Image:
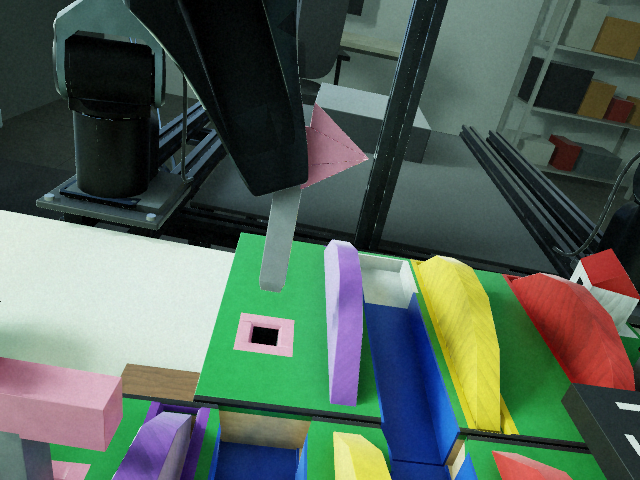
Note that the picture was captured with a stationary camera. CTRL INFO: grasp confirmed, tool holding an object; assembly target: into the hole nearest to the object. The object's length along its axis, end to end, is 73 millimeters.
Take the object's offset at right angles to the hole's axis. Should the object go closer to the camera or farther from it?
Farther
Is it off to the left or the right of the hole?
left
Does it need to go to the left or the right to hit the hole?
right
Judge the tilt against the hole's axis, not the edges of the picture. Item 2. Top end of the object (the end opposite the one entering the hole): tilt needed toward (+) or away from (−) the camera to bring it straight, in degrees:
14°
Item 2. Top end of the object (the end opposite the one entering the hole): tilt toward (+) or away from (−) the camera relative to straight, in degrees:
-14°
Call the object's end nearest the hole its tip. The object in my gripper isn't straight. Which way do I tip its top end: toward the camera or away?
Toward the camera.
